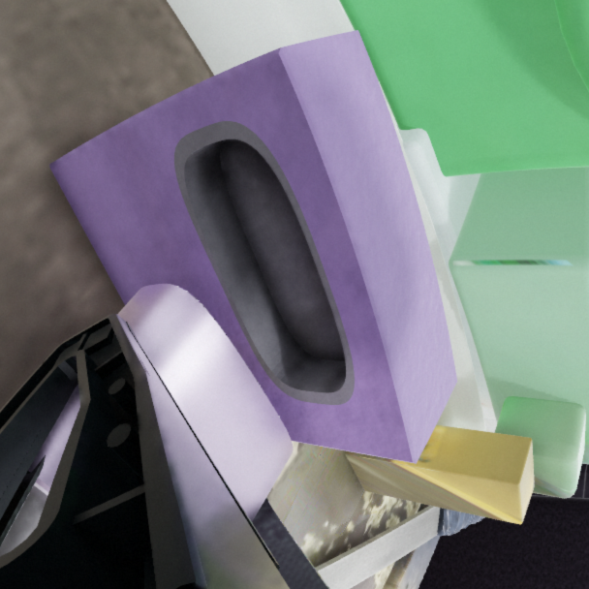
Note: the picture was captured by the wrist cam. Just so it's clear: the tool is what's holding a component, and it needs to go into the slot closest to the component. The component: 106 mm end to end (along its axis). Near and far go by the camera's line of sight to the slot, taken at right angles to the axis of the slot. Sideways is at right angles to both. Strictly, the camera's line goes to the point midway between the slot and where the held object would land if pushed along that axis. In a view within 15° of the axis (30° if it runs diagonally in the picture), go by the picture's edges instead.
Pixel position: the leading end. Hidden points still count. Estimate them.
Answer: [225, 374]
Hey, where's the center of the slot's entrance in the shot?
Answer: [268, 278]
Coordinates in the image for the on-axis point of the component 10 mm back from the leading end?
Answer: [201, 408]
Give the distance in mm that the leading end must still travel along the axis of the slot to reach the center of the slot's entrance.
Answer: 9 mm
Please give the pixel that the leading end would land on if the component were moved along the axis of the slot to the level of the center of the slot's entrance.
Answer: [248, 350]
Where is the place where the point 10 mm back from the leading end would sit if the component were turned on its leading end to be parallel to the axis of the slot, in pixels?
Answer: [197, 403]
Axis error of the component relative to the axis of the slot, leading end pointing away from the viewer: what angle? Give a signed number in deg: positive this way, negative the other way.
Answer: -4.0
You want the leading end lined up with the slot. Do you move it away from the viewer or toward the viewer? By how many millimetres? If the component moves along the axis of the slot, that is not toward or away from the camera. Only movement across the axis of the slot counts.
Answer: 22 mm toward
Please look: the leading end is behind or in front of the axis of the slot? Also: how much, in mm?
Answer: 22 mm behind
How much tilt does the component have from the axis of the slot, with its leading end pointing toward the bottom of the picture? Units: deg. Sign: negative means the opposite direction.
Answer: -8.0
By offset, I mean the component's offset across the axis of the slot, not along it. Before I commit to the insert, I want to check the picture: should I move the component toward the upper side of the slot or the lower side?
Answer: Move it toward the upper side in the picture.
